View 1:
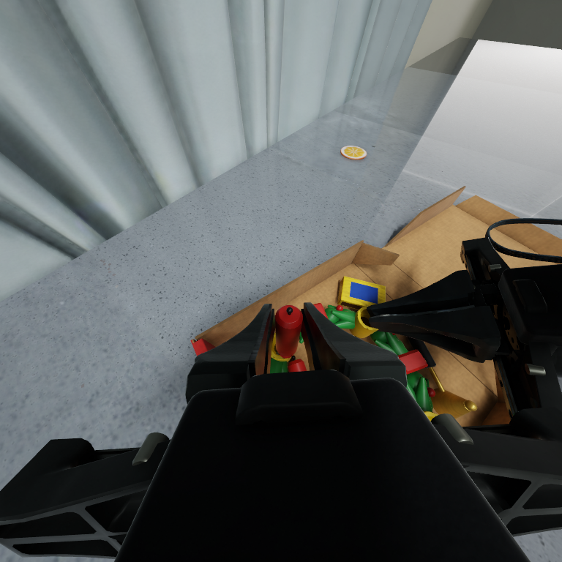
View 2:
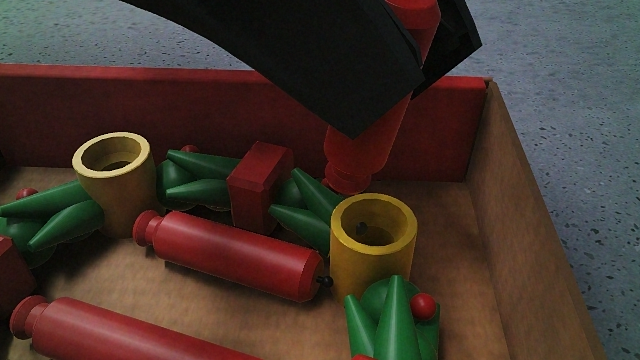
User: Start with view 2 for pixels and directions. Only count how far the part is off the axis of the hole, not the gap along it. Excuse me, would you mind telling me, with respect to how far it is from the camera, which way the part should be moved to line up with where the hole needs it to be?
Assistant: Nearer the camera
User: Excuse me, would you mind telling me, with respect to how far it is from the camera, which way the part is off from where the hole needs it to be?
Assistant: Too far from the camera
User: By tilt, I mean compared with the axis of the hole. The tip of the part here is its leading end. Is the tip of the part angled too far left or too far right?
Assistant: Too far left
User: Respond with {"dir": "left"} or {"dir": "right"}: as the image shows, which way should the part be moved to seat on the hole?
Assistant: {"dir": "right"}
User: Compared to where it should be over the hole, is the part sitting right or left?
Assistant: left
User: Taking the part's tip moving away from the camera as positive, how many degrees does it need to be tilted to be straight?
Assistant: -5.9°
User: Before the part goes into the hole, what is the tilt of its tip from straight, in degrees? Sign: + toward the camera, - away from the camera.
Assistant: -5.9°
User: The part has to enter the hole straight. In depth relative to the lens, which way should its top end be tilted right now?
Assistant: Away from the lens
